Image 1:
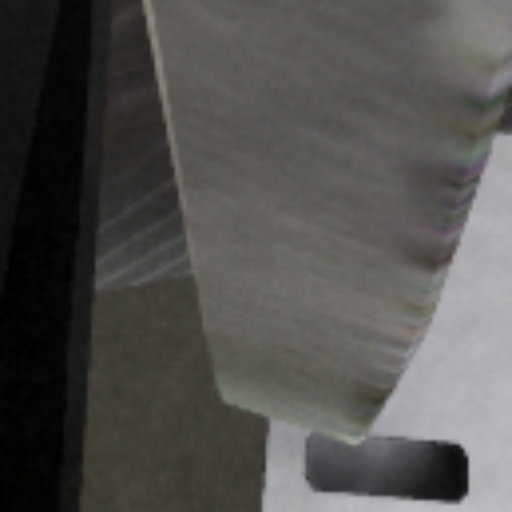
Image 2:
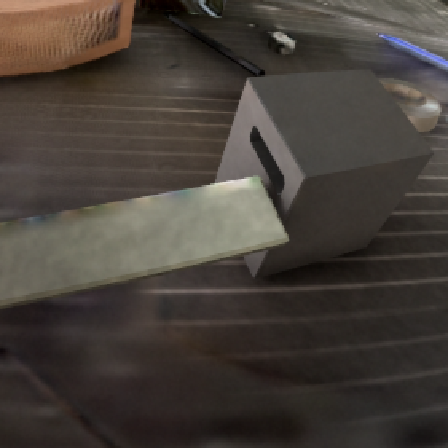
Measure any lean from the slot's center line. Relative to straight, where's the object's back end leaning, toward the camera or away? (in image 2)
It's leaning away from the camera.
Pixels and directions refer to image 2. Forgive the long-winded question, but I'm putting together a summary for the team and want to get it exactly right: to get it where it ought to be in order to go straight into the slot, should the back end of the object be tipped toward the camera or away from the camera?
Toward
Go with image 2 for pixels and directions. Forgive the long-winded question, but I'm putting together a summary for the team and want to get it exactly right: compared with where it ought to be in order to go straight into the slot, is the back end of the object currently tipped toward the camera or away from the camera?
Away
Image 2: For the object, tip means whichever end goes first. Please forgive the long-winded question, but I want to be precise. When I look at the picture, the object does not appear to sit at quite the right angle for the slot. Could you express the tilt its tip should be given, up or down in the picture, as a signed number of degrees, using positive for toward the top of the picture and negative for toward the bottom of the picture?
-2°
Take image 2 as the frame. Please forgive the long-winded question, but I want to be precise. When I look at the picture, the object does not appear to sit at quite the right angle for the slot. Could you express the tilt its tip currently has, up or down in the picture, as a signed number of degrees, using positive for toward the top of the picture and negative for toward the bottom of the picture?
+2°
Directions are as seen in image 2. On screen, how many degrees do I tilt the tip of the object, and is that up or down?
2°, down
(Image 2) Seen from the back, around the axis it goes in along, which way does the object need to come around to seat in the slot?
Counterclockwise
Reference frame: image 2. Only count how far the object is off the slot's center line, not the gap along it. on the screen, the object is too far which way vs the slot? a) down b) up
a
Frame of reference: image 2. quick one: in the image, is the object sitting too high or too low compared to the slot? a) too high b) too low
b
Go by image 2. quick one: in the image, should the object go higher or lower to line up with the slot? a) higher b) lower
a
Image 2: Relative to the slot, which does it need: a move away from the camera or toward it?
away
